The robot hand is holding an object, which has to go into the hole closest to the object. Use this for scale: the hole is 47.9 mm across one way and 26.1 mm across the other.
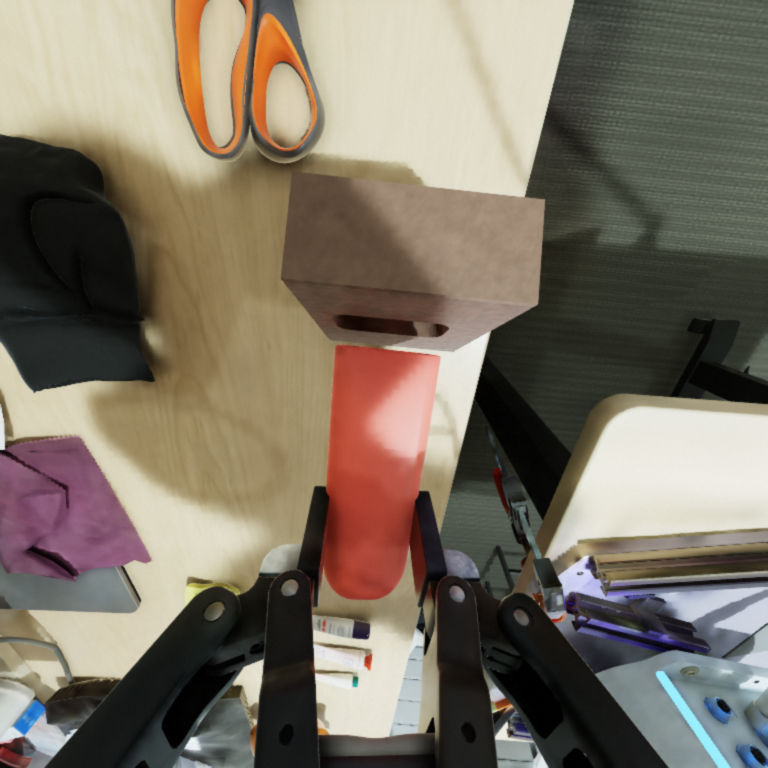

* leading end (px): (387, 349)
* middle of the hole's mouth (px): (390, 327)
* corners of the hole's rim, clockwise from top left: (329, 313), (453, 325), (438, 338), (338, 328)
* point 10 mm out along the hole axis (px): (388, 350)
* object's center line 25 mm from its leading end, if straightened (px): (382, 410)
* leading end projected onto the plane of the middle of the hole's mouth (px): (389, 324)
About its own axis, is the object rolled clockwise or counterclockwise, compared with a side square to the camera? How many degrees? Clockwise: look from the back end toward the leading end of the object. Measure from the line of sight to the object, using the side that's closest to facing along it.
6° clockwise
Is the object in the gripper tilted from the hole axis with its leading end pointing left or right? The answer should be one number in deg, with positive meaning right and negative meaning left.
1
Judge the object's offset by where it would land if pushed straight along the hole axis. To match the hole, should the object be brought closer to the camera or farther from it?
Farther
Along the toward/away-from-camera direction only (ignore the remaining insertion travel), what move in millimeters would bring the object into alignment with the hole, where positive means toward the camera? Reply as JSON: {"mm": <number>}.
{"mm": -5.0}
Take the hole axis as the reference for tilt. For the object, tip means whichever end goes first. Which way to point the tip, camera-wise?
Away from the camera.
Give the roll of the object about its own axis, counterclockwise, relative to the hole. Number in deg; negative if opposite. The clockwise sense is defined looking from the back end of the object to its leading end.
-4
